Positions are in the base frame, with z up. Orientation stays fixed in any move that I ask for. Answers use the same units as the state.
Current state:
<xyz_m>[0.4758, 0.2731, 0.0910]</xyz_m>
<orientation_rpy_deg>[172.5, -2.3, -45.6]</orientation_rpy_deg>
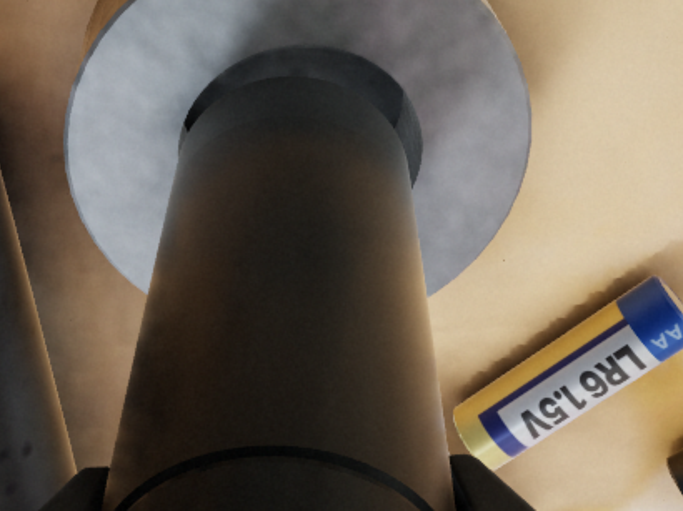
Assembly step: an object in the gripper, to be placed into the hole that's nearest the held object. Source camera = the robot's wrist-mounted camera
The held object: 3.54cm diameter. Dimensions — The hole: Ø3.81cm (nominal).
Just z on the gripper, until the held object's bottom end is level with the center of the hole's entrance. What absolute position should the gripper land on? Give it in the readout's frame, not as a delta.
[0.4758, 0.2731, 0.0867]
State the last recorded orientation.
[172.5, -2.3, -45.6]
